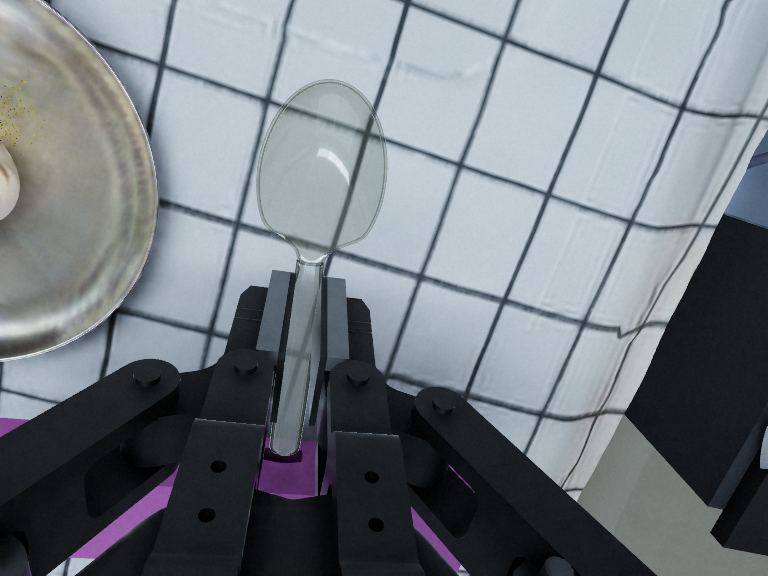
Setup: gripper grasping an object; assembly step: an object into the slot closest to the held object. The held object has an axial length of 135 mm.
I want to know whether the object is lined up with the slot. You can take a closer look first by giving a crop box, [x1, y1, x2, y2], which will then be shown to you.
[230, 390, 350, 510]
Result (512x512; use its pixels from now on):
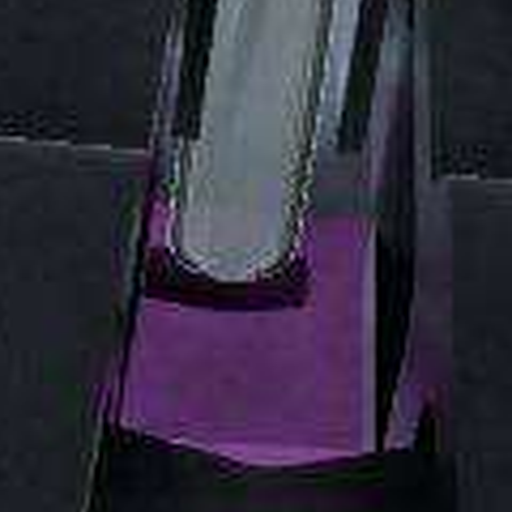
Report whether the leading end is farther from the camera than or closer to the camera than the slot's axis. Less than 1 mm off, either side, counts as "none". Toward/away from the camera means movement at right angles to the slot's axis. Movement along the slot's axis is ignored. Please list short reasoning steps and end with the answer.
Leading end at [228, 278], slot at [224, 280]
Gap along the axis ≈ 3.4 mm
Pushed straight in, it lands at [225, 302]
Its miss has a component of 22.0 px closer to the camera
Scale that way ≈ 10.0 px/mm
Offset = 22.0 / 10.0 = 2.2 mm
Answer: closer
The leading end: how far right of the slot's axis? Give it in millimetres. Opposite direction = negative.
0.3
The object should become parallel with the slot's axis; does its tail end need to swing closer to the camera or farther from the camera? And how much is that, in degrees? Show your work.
If it were straight, the object would be seen about 37° from end-on
It's seen about 36° from end-on
Its tail end leans 37 - 36 = 1° closer to the camera, so its leading end points farther from the camera
Answer: 1° farther
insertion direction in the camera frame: [-0.19, 0.79, 0.59]
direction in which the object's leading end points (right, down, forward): [-0.18, 0.78, 0.60]
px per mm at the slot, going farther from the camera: 9.9
